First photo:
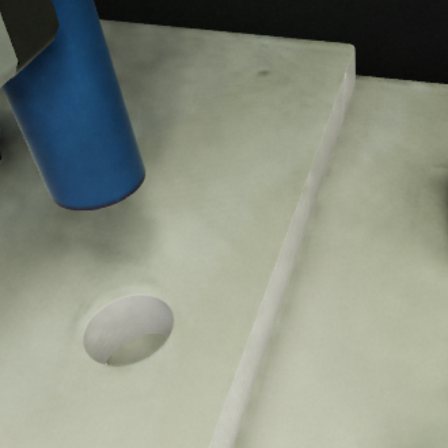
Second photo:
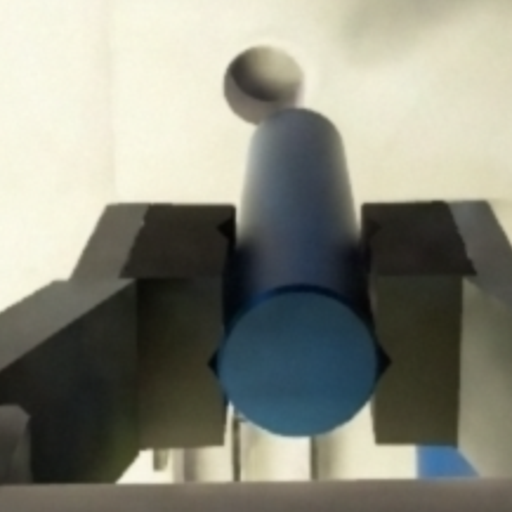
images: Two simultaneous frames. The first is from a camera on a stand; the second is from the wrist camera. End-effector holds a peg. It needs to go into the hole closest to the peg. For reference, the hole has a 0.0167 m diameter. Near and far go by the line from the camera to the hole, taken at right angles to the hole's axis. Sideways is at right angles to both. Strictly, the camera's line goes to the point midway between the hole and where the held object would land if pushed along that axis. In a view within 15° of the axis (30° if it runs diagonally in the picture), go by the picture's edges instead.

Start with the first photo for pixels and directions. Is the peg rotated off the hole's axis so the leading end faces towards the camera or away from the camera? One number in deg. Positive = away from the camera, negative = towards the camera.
-2

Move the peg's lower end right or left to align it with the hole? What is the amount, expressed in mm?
4.0 mm left

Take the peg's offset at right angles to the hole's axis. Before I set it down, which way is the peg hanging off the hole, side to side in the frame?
Right

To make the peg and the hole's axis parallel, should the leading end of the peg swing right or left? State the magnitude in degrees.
0°

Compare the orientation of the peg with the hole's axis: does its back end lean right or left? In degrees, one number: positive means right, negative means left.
0

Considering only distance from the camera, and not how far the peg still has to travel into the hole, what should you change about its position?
Move it closer to the camera

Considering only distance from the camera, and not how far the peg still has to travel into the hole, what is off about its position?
It is too far from the camera
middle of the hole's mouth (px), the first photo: (128, 328)
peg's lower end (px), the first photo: (99, 182)
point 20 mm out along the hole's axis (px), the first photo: (102, 260)
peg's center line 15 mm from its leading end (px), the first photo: (72, 110)
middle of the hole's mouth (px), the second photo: (264, 85)
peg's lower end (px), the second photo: (296, 153)
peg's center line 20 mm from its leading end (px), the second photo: (297, 214)
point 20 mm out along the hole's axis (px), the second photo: (258, 124)
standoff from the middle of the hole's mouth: 32.9 mm
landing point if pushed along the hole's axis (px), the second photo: (297, 84)
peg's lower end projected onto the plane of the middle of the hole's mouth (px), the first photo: (142, 300)

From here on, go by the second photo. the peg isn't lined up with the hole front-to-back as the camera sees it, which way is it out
forward, toward the camera

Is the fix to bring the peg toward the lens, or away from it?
Away from the lens, 0.9 mm.

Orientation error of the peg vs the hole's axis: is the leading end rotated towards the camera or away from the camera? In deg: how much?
1° away
